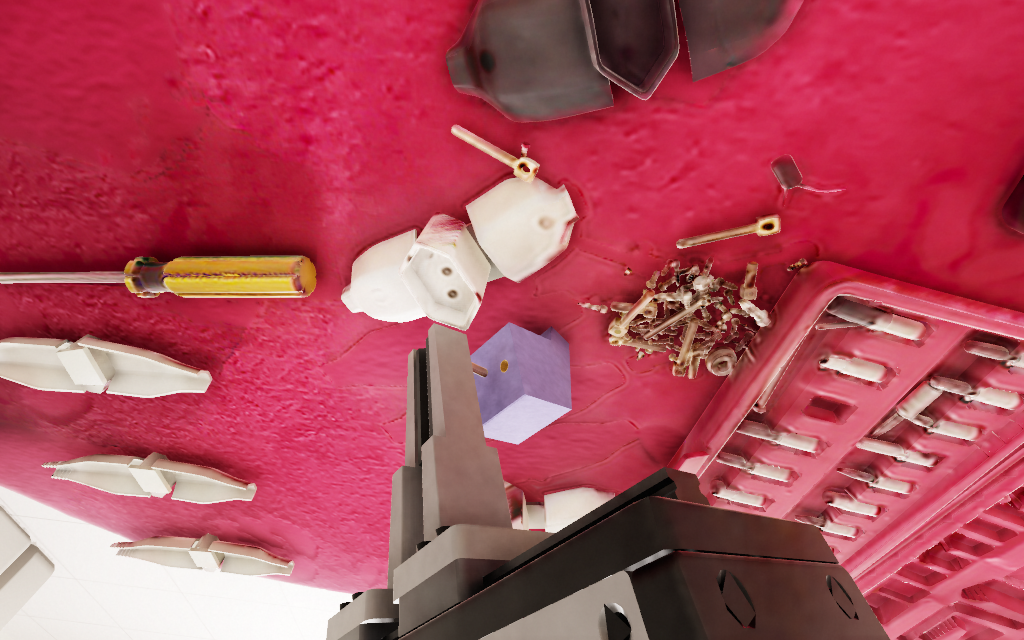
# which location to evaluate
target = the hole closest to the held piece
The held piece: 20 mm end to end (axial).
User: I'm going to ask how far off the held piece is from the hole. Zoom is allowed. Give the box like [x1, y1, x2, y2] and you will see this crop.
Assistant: [420, 320, 520, 420]
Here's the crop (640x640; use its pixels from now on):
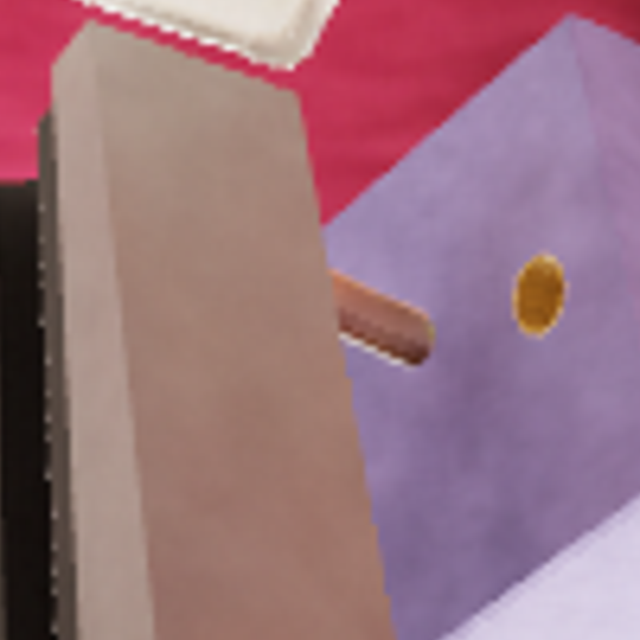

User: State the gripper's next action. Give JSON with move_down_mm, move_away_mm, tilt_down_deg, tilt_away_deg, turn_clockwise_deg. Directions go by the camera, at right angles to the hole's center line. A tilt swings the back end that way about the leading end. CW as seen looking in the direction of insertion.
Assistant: {"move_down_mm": -5.0, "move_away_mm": -6.2, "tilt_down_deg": 4, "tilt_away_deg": -3, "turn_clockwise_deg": 0}

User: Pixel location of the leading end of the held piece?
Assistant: [425, 344]

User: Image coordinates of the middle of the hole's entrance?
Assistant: [539, 294]

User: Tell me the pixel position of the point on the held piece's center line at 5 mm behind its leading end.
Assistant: [360, 316]

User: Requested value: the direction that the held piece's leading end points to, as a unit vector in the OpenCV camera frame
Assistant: [0.74, 0.39, 0.54]

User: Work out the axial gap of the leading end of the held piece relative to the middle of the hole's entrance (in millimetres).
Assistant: 2

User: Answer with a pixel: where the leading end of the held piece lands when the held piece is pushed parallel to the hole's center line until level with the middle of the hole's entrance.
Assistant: [452, 352]
